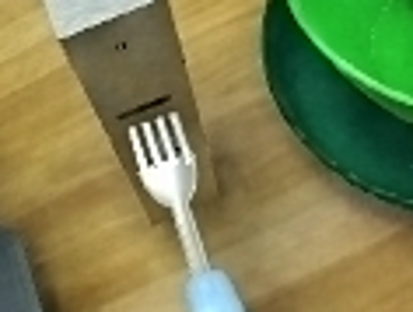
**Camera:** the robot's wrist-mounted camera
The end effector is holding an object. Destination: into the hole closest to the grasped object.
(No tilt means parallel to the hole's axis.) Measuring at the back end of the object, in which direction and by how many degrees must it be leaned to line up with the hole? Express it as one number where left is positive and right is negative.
-4°
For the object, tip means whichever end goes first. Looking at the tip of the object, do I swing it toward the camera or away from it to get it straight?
Away
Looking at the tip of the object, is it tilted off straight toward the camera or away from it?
Toward
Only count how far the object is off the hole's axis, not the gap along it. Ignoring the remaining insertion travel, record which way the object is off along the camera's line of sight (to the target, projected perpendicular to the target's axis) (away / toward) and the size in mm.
Toward, 3.4 mm
